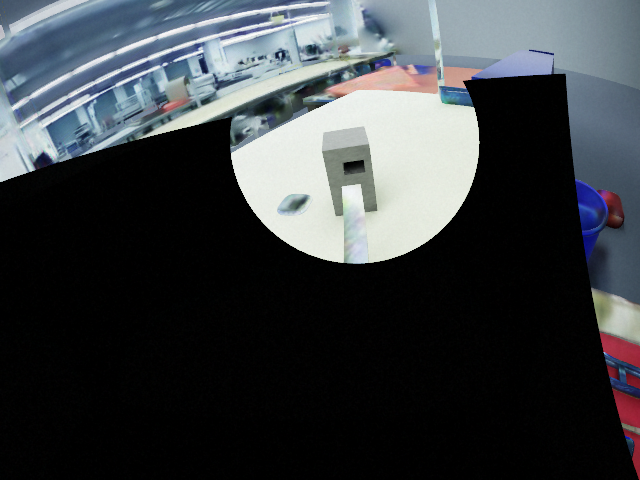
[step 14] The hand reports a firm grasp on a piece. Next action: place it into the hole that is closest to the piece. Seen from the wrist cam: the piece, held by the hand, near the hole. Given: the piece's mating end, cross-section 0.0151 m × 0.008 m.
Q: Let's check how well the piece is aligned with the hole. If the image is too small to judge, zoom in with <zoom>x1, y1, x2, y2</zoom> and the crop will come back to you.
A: <zoom>290, 130, 410, 250</zoom>
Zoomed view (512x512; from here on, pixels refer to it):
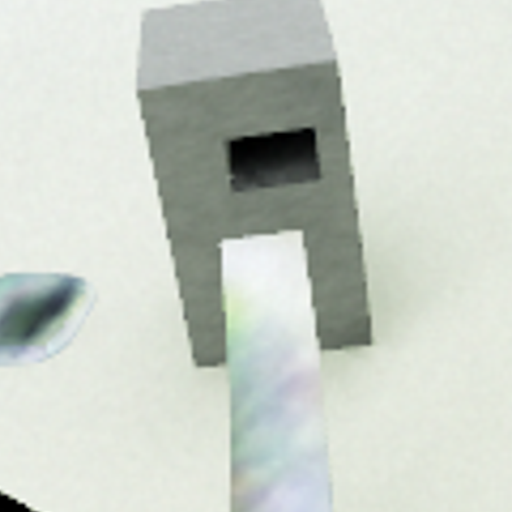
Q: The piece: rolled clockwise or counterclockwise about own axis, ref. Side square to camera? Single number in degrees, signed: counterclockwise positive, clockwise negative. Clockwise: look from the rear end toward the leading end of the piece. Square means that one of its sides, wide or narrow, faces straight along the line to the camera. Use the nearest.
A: +2
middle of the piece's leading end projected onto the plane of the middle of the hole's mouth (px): (251, 139)
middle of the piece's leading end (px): (263, 253)
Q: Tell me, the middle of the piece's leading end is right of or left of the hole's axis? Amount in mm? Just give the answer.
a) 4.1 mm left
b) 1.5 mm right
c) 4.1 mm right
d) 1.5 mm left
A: a
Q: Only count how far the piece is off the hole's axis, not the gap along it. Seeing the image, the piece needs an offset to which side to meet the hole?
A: The right
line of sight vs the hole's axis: 26°
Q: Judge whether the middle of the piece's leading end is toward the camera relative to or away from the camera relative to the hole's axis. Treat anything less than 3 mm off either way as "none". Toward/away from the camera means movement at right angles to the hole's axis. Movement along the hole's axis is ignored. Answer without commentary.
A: toward
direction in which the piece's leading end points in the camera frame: [0.02, -0.70, 0.71]
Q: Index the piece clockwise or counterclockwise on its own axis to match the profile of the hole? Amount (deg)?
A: counterclockwise, 1°
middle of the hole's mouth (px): (273, 160)
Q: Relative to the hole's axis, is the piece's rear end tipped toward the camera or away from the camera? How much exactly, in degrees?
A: away, 6°
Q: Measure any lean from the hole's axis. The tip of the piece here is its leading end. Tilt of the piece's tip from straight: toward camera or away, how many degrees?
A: Toward, 6°
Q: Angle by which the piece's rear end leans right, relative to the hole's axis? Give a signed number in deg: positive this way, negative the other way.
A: 0
